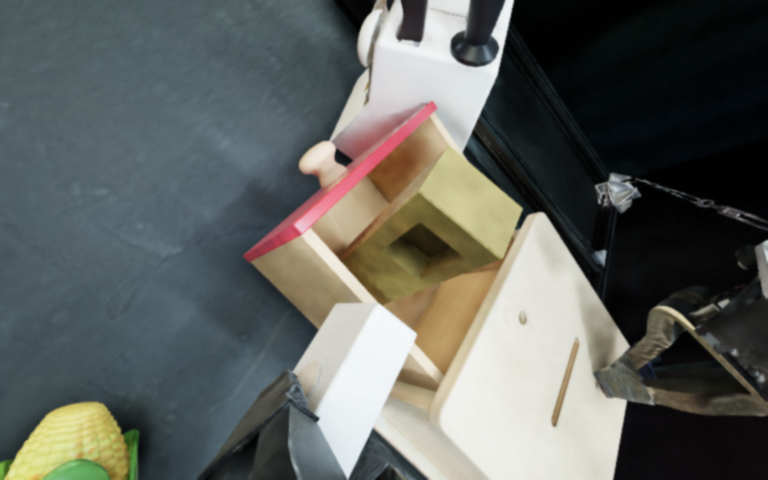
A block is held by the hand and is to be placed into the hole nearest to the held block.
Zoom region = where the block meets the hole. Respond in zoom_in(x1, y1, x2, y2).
zoom_in(250, 160, 520, 430)
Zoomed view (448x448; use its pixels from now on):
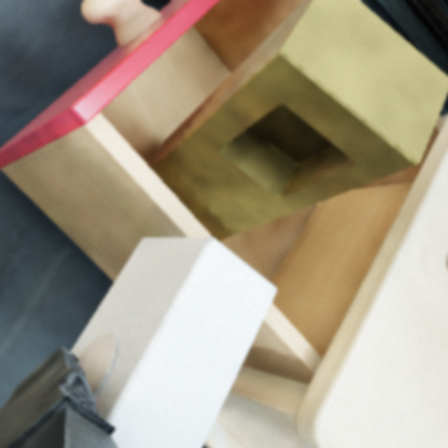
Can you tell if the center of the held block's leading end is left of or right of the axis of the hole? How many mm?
left, 3.3 mm
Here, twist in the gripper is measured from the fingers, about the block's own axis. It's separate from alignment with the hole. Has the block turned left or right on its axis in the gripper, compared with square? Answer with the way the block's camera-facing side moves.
left
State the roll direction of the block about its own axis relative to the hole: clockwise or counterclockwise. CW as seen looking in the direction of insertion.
clockwise
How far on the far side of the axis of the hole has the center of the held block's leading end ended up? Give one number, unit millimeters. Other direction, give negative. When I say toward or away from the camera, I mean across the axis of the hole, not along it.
3.9
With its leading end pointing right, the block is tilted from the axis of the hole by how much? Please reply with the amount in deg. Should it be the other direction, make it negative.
-1.1
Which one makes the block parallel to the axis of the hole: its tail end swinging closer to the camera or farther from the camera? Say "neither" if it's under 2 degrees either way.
closer
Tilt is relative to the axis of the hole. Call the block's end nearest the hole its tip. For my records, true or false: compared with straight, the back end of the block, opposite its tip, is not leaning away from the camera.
False
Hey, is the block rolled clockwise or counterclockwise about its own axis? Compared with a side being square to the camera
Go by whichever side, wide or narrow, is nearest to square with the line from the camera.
clockwise
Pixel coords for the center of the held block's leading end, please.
(205, 260)
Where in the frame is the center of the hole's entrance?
(280, 157)
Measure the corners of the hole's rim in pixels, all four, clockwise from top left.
(216, 151), (281, 102), (358, 164), (279, 199)
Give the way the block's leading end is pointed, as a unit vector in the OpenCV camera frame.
[0.47, -0.76, 0.45]
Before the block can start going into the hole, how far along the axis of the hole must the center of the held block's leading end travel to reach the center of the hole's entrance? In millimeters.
34.1 mm
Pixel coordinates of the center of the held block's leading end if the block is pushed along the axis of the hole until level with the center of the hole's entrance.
(266, 157)
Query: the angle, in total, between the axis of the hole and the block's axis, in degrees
3.3 degrees
